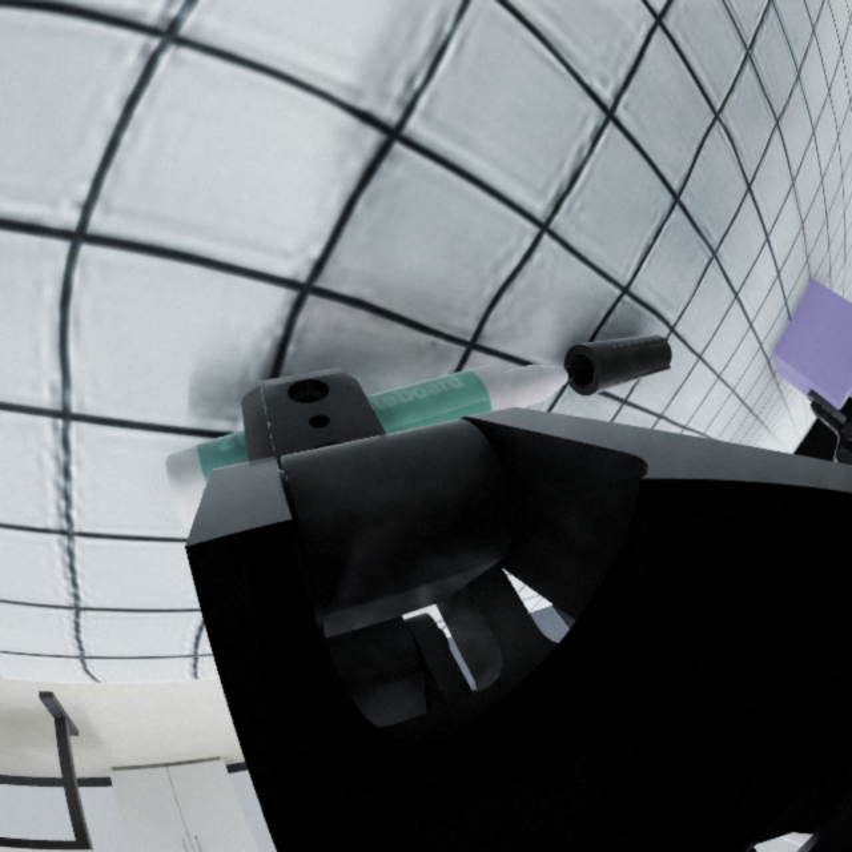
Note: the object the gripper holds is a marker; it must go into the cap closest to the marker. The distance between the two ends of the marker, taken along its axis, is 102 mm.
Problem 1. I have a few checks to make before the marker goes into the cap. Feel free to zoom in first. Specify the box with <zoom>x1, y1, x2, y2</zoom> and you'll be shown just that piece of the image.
<zoom>490, 270, 650, 430</zoom>
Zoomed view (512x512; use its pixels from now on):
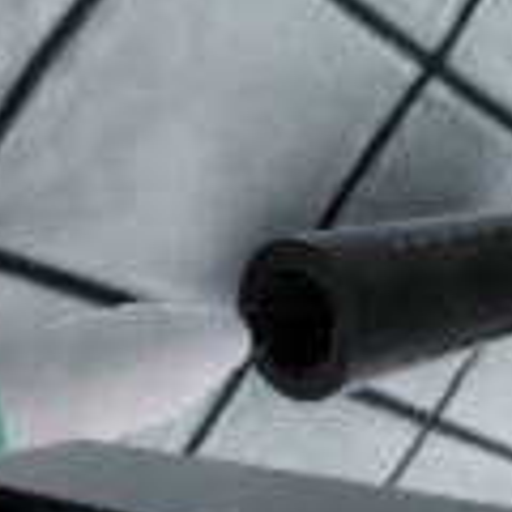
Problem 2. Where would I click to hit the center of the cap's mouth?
(293, 321)
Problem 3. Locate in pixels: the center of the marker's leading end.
(254, 330)
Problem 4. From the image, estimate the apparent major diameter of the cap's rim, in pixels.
108 px
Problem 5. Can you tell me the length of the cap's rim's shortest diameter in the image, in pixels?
75 px
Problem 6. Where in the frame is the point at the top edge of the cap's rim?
(280, 268)
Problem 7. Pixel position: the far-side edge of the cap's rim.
(257, 329)
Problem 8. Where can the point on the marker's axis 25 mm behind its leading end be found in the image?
(40, 394)
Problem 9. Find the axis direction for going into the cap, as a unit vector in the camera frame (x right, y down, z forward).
[0.88, -0.23, 0.40]
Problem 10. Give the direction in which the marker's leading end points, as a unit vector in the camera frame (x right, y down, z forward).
[0.85, -0.27, 0.45]
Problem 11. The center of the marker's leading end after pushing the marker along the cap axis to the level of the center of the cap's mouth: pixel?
(323, 314)
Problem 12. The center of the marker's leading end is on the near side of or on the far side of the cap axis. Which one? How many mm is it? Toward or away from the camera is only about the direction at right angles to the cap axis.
near side, 4.0 mm
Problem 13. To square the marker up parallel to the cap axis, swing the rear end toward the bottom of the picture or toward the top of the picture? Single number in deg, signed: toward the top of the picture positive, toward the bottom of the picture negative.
2
